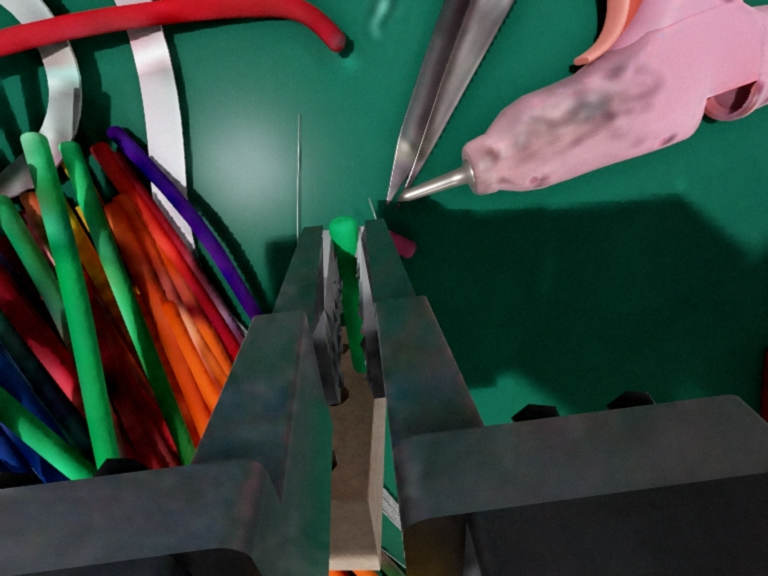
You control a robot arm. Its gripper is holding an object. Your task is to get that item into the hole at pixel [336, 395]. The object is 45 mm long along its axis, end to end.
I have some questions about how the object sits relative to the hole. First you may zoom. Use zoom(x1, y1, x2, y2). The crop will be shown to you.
zoom(270, 270, 440, 440)
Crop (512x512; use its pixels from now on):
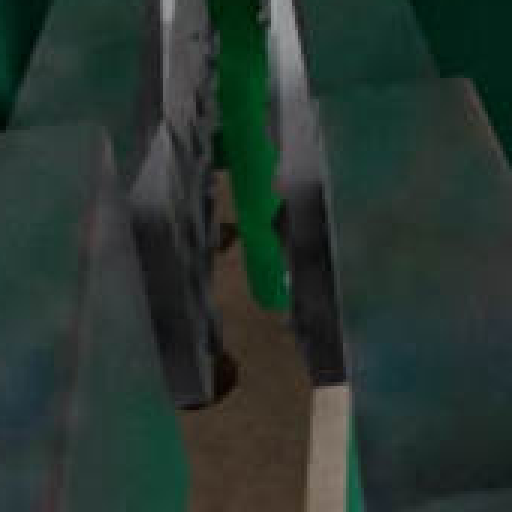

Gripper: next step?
Shift the object 9.0 mm to the left and 3.8 mm nearer to the camera. Then guide it straight in.

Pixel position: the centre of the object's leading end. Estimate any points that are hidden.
(286, 294)

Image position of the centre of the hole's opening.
(199, 379)

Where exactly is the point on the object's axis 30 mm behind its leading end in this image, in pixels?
(244, 22)

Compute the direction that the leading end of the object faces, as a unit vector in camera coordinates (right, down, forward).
[0.08, 0.83, 0.55]

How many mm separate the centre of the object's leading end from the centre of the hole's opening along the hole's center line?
4.6 mm

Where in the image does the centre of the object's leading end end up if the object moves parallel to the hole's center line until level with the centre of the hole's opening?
(291, 330)

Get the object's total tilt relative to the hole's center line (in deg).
1 degree
